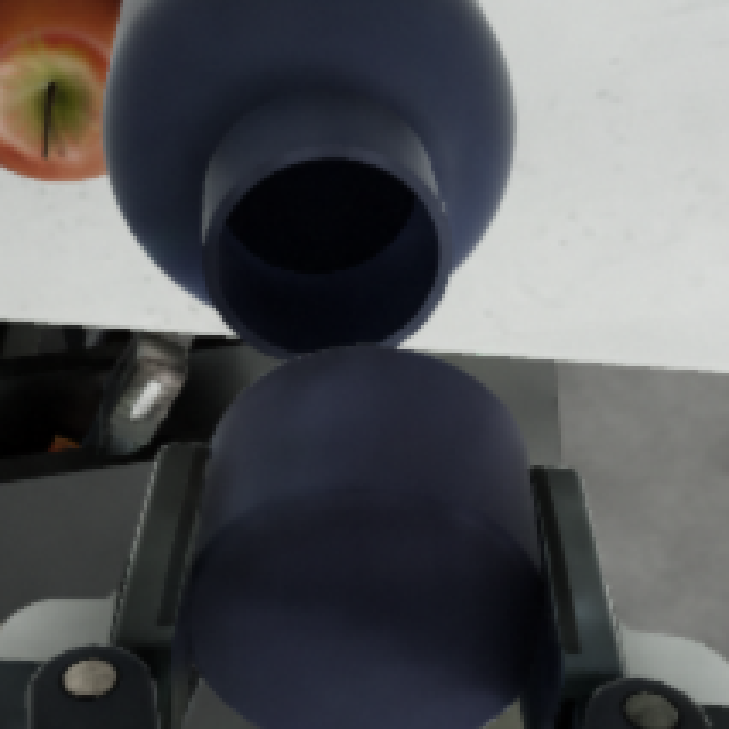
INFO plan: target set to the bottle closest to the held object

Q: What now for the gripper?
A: Tilt the held object's tail end 6.7° to the right and 2.2° toward the viewer, pivoting on its leading end. Move the held object 1.2 mm to the left and 16.3 mm toward the viewer. Then push it straight on.
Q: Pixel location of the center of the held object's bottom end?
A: (368, 475)
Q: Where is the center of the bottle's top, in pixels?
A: (328, 260)
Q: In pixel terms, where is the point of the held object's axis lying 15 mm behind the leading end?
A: (366, 555)
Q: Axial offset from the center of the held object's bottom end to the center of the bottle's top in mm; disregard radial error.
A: 29.7 mm
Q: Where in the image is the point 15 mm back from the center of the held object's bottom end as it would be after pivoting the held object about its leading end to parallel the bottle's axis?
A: (380, 550)
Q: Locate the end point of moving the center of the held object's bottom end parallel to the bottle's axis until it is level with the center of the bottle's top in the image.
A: (350, 354)
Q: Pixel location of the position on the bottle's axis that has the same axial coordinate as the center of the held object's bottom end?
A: (344, 371)
